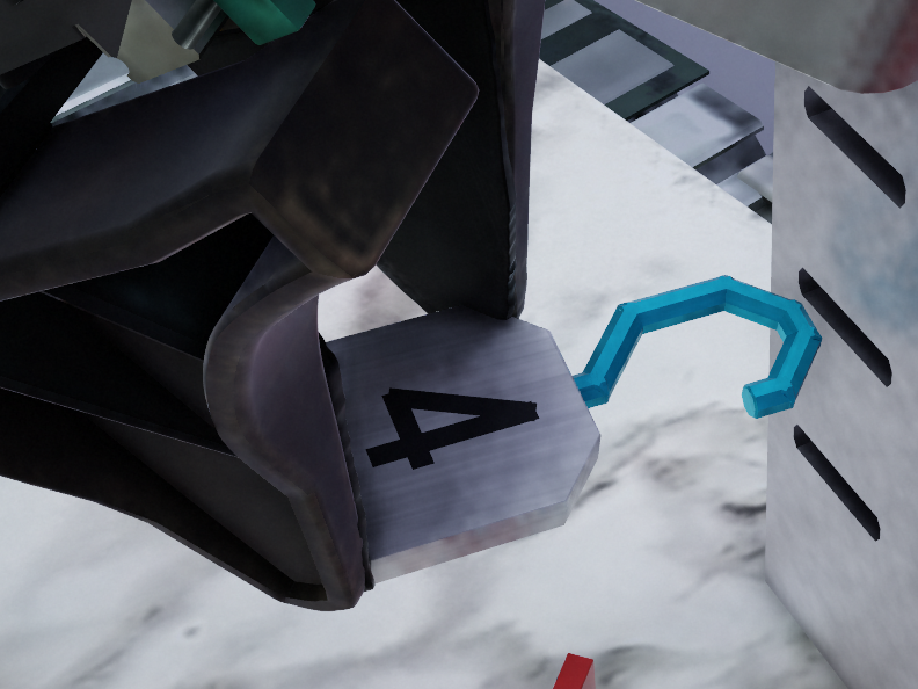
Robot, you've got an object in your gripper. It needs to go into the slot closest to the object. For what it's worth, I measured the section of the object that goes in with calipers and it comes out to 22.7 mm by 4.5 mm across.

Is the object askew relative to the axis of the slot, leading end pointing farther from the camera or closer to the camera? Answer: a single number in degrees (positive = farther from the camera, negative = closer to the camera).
-1
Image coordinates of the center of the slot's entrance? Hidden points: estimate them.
(843, 326)
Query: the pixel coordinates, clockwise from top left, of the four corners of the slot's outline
(799, 263), (892, 364), (890, 391), (798, 290)
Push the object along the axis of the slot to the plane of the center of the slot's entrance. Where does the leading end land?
(839, 313)
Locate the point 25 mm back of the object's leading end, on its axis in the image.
(645, 373)
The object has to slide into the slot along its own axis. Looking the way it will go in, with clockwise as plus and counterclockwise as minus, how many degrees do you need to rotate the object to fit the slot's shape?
-11°
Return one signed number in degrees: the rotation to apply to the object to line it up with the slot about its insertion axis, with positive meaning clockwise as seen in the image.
-11
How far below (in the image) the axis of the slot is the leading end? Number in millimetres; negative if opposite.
-1.9
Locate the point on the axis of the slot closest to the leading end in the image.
(816, 337)
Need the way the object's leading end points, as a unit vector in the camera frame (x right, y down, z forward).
[0.92, -0.25, 0.29]
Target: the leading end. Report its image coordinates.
(811, 324)
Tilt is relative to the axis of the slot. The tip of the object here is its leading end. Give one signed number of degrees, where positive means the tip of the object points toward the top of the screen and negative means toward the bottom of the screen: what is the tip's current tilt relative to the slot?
-6
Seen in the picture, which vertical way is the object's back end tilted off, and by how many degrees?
Up, 6°
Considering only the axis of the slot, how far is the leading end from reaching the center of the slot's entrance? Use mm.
4.5 mm
